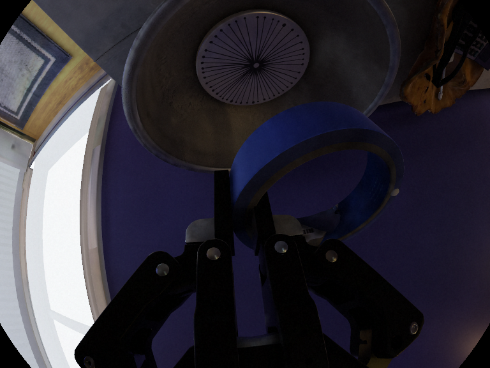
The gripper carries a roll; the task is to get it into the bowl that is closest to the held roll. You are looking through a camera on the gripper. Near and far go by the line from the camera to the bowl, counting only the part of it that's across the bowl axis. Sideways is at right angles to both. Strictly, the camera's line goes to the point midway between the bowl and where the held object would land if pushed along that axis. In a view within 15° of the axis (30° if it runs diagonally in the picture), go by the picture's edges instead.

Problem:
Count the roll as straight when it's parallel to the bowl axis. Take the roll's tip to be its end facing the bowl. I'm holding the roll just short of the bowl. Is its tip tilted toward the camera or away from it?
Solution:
Away from the camera.
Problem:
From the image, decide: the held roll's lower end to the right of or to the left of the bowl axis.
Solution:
right
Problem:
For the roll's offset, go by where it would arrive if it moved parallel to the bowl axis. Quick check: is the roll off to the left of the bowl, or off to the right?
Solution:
It's off to the right.
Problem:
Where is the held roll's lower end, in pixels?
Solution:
x=311, y=179
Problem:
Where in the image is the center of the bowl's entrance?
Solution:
x=280, y=110
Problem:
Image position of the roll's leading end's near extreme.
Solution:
x=280, y=111
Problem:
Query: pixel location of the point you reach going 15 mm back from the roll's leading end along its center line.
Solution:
x=320, y=199
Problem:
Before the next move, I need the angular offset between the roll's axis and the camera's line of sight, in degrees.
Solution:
49°
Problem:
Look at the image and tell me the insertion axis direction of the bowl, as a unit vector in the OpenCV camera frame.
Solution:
[-0.23, -0.92, 0.32]
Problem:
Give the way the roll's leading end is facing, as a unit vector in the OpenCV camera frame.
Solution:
[-0.09, -0.70, 0.71]
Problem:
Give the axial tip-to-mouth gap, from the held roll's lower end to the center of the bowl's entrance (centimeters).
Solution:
5.22 cm
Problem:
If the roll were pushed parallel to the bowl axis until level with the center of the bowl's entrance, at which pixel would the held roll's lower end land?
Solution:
x=283, y=109
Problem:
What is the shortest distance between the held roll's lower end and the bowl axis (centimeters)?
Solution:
0.19 cm
